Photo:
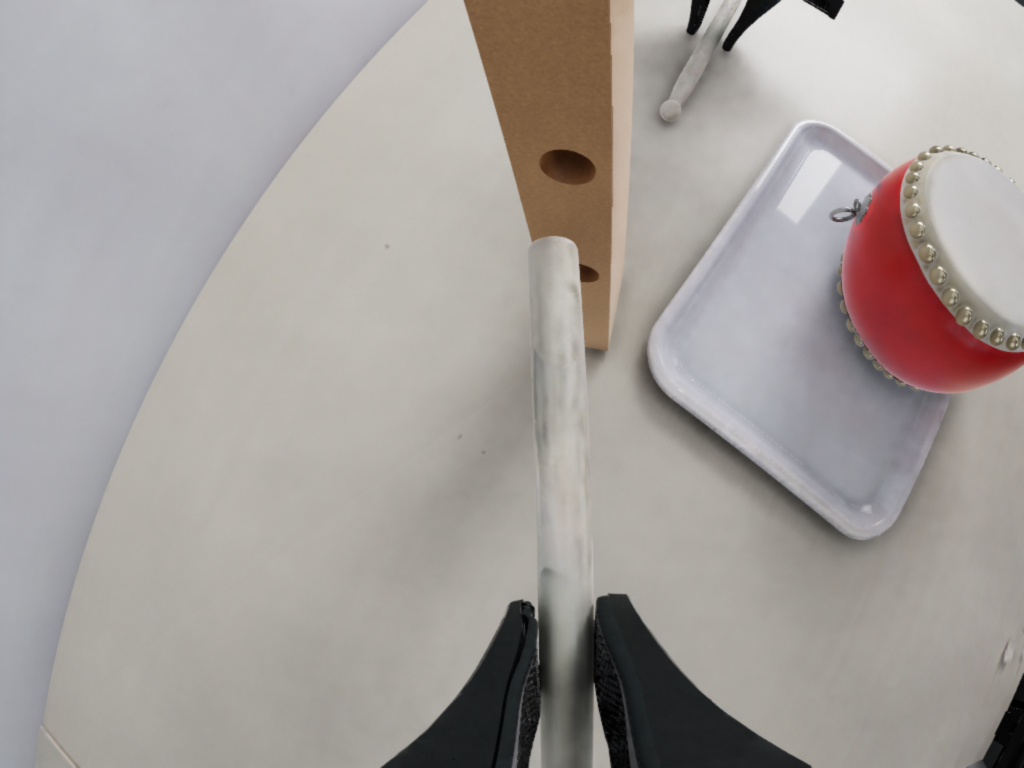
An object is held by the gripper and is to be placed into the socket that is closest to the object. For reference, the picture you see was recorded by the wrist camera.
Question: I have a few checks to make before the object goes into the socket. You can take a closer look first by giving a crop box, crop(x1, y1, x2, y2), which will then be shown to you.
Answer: crop(370, 130, 710, 470)
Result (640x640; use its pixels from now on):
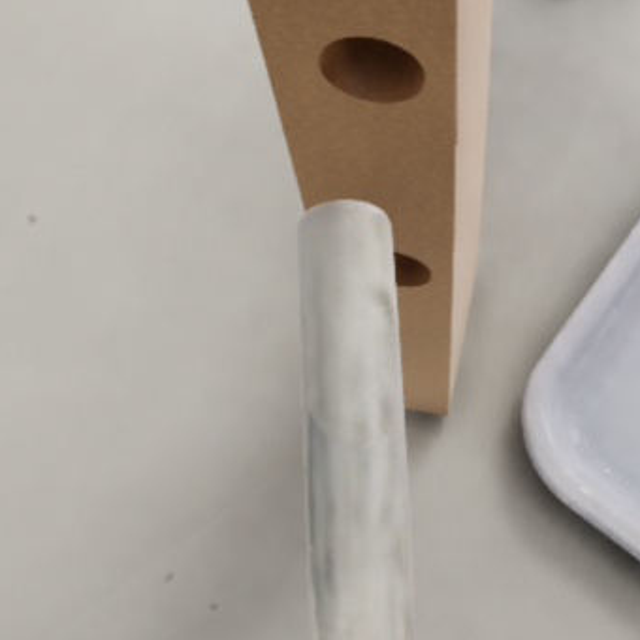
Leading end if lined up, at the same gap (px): (343, 185)
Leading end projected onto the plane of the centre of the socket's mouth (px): (369, 104)
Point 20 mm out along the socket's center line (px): (345, 178)
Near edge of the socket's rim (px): (379, 39)
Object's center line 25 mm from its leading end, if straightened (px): (305, 365)
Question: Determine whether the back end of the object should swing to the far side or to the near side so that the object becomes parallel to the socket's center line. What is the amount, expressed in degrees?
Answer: 1° to the near side
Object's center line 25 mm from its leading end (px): (350, 371)
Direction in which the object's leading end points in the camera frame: [-0.02, -0.98, 0.18]
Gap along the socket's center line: 21.1 mm
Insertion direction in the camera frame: [0.24, -0.95, 0.20]
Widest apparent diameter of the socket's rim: 109 px
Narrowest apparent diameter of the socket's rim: 62 px
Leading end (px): (342, 214)
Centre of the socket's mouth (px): (371, 71)
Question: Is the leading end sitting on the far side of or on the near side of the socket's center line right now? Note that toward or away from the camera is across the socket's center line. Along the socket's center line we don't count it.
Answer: Far side
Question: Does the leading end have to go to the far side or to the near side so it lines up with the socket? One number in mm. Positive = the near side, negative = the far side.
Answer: 9.1
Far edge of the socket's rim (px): (364, 100)
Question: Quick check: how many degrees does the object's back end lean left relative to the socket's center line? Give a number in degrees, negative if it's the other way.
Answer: -15
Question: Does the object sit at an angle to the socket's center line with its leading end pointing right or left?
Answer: Left
